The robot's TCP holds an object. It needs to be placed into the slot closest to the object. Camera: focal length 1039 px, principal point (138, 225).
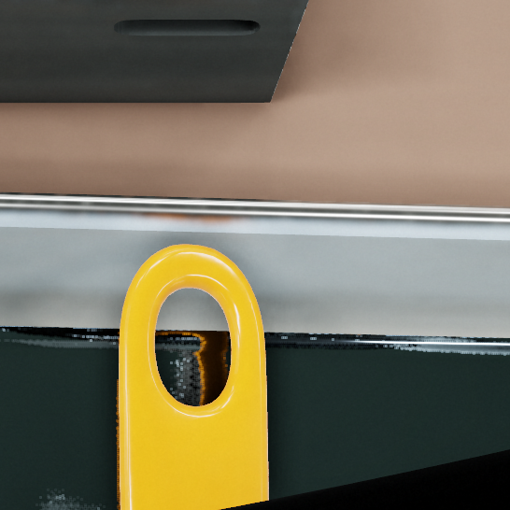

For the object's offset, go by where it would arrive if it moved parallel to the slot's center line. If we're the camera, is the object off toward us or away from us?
toward us
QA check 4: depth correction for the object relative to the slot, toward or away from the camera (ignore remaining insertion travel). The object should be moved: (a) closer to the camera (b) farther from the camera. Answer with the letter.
b
